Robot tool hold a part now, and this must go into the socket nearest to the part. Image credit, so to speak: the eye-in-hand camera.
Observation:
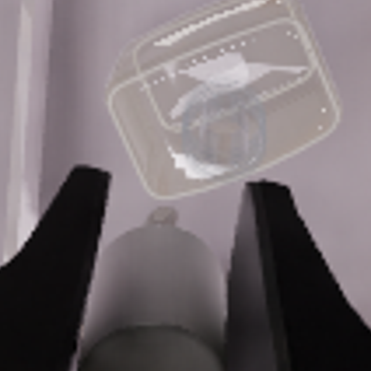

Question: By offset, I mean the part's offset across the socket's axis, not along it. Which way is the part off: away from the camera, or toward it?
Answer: away

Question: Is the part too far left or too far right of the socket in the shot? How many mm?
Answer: Left, 8 mm
